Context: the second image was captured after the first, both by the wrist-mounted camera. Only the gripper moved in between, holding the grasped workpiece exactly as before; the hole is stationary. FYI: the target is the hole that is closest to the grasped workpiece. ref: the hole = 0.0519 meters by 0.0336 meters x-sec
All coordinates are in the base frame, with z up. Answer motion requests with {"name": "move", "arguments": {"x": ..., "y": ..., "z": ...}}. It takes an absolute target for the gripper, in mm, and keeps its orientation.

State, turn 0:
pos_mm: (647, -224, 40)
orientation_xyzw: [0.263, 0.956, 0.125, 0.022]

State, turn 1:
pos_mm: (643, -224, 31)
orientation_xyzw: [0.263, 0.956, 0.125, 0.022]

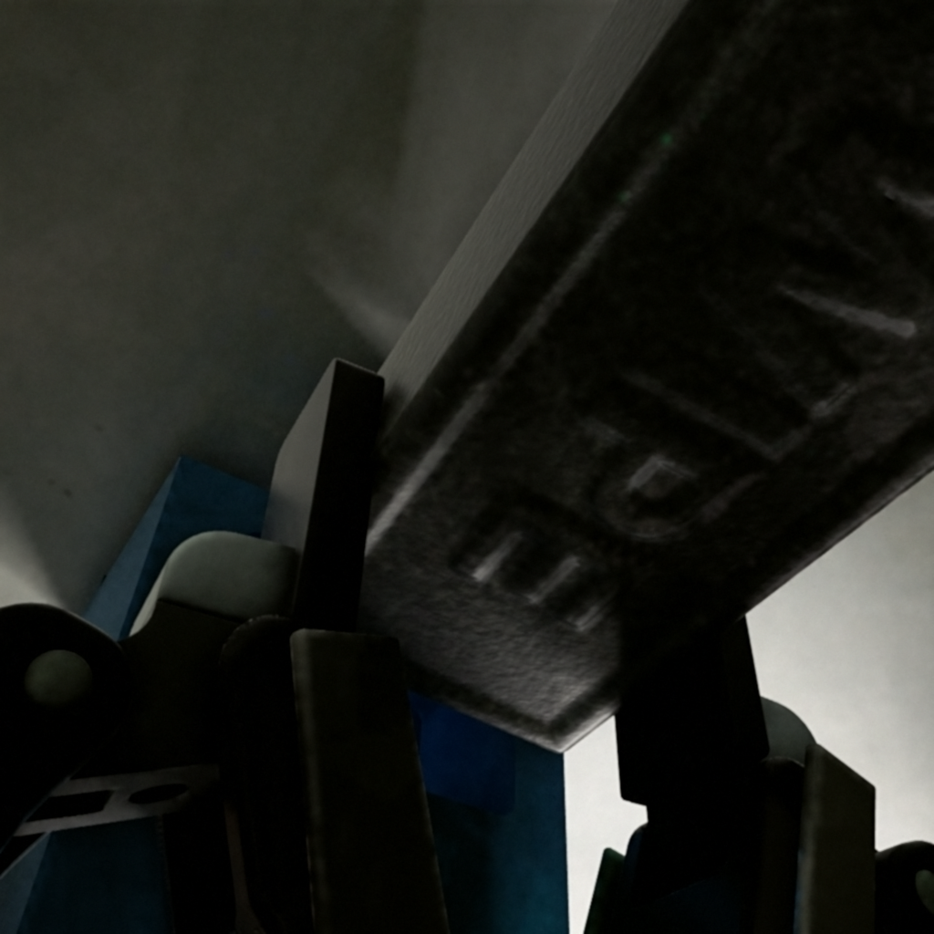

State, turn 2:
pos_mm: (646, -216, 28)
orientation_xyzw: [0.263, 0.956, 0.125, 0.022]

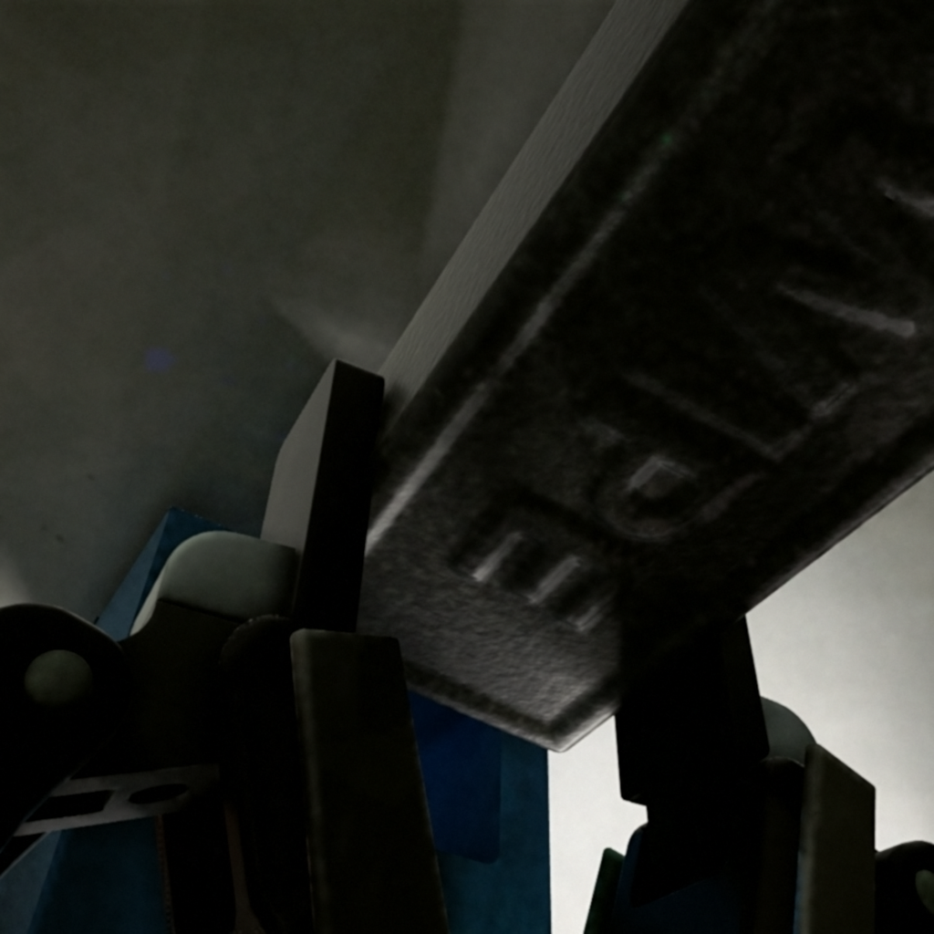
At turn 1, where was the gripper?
(643, -224, 31)
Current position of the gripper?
(646, -216, 28)
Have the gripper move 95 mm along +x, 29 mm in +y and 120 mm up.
{"name": "move", "arguments": {"x": 741, "y": -187, "z": 148}}
